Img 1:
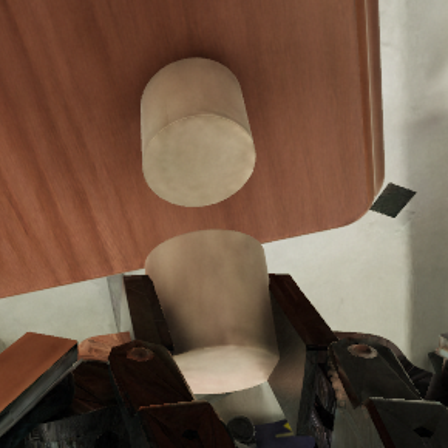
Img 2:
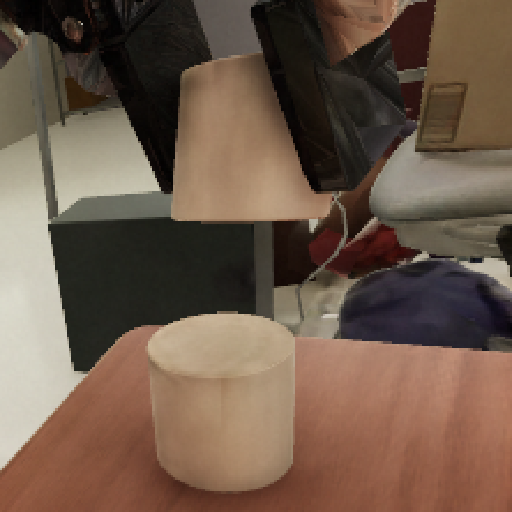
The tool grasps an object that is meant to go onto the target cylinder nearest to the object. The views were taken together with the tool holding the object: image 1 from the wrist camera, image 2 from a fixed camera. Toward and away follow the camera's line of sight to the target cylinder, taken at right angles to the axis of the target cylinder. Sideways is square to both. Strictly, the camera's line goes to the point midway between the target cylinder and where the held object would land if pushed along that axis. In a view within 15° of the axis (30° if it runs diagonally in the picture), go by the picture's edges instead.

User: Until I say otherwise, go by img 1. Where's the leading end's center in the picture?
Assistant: (203, 260)

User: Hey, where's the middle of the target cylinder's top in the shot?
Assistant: (198, 164)

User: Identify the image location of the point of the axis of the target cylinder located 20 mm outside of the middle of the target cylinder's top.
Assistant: (205, 213)

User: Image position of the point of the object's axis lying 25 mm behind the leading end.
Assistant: (215, 355)

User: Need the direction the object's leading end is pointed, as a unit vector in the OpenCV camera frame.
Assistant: [-0.01, -0.86, 0.50]

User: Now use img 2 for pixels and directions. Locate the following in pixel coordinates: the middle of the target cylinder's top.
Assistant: (217, 341)

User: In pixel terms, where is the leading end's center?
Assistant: (245, 217)

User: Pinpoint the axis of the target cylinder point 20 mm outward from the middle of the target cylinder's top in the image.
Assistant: (211, 254)

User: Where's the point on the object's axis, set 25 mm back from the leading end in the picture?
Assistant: (257, 88)

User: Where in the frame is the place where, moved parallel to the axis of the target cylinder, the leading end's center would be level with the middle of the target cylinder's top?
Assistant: (249, 317)

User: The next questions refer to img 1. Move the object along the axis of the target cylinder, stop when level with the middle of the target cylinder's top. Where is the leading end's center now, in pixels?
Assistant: (195, 201)

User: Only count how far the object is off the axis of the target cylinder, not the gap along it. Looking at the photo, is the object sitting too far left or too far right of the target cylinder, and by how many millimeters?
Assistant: Too far left, 2 mm

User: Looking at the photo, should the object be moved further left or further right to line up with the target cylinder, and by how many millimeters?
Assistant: Further right, 2 mm

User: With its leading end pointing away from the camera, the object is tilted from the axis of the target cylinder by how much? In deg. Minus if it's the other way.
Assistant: -17

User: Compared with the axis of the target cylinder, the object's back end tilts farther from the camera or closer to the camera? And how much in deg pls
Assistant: Farther, 17°

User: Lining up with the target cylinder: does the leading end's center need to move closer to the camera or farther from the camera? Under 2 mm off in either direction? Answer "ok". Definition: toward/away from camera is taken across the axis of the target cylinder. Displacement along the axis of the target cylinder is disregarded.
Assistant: Closer

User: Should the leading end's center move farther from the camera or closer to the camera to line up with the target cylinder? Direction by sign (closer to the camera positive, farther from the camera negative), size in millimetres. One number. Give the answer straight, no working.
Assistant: 12

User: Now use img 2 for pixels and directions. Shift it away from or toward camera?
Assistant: Toward

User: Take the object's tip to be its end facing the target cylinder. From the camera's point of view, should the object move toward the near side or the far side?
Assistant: Toward the near side.
